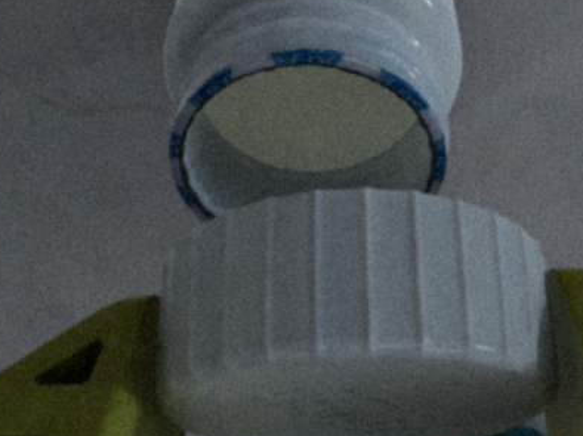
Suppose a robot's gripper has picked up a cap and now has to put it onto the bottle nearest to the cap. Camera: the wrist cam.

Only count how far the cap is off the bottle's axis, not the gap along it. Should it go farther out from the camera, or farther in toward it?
Farther out from the camera, 0.8 mm.

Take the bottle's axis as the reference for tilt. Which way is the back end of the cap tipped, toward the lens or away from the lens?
Away from the lens

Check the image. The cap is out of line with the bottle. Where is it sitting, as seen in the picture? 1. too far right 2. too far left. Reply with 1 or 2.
1

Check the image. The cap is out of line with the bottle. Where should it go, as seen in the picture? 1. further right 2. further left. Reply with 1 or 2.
2
